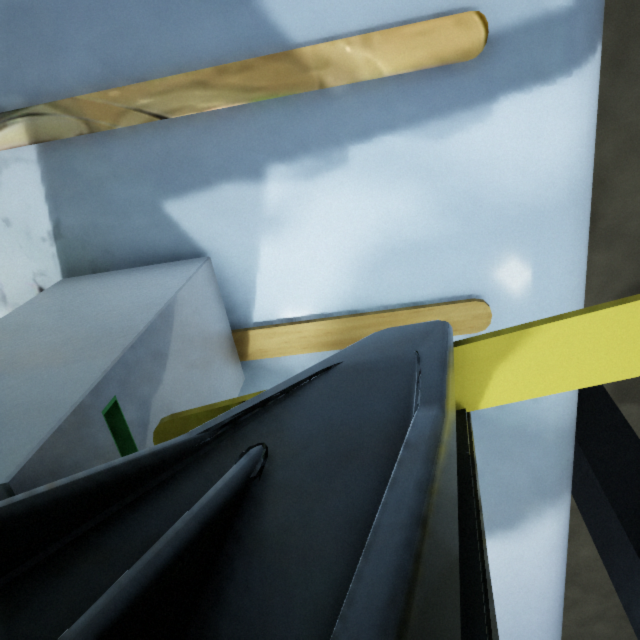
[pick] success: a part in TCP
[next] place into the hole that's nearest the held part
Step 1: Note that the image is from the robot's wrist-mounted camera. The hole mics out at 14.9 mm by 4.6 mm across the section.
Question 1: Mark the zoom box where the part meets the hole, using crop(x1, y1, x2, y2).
crop(50, 350, 200, 500)
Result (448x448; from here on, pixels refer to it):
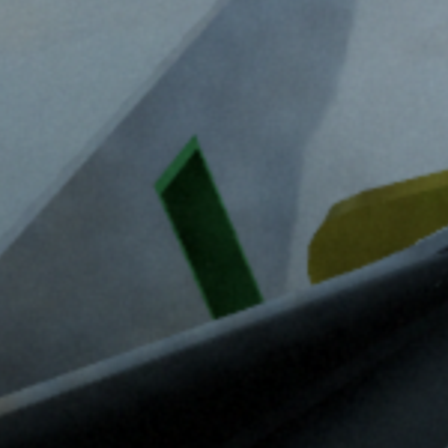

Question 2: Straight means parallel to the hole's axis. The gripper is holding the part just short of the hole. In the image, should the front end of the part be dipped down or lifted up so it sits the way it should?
up

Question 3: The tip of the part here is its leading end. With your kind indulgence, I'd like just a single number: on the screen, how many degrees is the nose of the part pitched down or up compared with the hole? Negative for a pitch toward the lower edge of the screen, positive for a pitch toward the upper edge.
-7°

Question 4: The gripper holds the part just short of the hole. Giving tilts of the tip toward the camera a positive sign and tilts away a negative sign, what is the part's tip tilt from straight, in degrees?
-4°

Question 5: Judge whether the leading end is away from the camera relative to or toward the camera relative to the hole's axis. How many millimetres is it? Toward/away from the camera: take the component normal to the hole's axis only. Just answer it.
Away, 5.1 mm
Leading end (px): [324, 294]
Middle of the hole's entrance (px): [223, 273]
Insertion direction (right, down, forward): [-0.98, 0.13, 0.15]
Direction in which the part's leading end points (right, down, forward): [-0.95, 0.26, 0.20]
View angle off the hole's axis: 59°
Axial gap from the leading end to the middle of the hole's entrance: 3.7 mm
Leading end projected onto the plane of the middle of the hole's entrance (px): [269, 299]
